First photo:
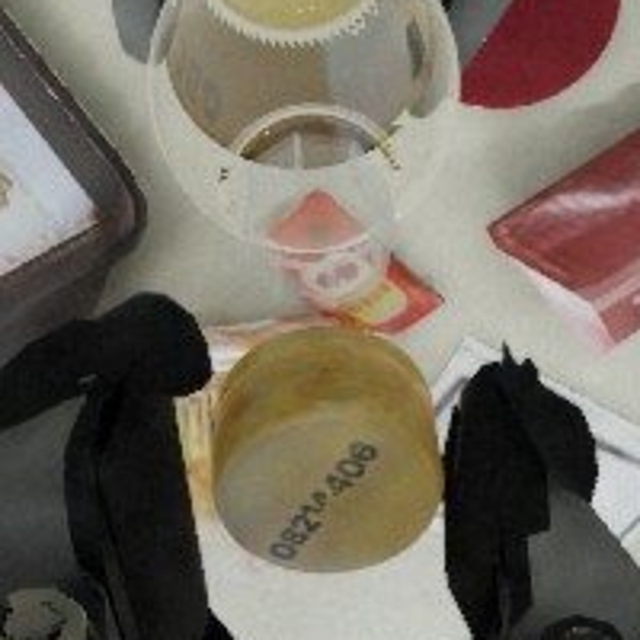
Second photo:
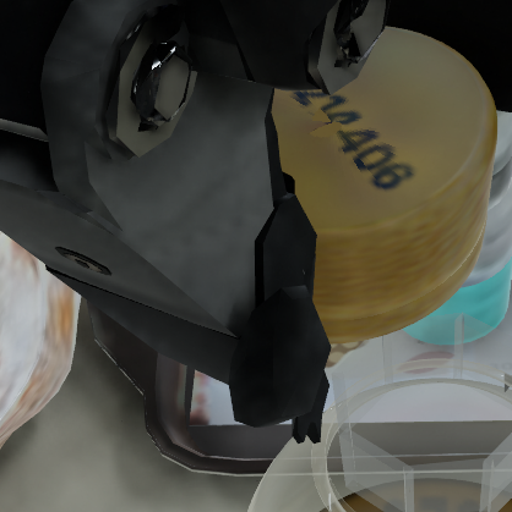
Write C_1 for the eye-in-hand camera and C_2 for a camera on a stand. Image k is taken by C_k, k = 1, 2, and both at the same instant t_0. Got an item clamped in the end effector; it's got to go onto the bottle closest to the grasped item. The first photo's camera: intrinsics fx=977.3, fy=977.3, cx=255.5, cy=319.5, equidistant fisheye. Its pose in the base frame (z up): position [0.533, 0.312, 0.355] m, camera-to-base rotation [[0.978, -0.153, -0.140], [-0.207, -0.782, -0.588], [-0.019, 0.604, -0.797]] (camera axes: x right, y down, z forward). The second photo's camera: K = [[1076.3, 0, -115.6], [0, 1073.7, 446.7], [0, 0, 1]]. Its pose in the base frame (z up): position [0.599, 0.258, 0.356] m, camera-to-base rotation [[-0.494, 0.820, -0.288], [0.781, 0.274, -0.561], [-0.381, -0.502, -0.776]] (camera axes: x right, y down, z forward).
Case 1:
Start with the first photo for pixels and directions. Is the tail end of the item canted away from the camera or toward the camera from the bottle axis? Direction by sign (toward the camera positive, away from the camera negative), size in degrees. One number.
3
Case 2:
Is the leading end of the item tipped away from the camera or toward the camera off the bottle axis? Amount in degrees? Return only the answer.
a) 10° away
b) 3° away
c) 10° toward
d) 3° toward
b
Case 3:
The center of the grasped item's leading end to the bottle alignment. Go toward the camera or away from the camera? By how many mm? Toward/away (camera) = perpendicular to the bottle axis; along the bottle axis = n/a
11.7 mm toward
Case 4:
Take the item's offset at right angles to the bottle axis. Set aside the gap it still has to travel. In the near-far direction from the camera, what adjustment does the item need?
Move it nearer the camera.
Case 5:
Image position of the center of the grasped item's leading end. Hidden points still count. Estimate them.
(324, 413)
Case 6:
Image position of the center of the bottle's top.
(317, 244)
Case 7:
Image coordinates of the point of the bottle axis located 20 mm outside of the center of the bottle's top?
(322, 327)
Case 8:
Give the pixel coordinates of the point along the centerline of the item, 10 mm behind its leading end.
(326, 462)
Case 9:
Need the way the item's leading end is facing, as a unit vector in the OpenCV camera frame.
[0.02, -0.56, 0.83]
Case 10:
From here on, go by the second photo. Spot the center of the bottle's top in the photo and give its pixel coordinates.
(435, 391)
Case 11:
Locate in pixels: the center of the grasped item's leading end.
(332, 236)
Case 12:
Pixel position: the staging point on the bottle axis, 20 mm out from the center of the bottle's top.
(438, 289)
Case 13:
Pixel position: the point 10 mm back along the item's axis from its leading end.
(331, 173)
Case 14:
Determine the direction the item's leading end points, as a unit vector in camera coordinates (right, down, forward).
[0.34, 0.48, 0.81]
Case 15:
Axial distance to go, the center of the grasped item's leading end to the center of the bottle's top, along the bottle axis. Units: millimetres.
23.7 mm
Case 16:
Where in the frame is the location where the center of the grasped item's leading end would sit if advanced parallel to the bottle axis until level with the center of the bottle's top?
(343, 358)
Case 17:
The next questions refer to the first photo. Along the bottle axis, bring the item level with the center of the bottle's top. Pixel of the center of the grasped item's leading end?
(318, 308)
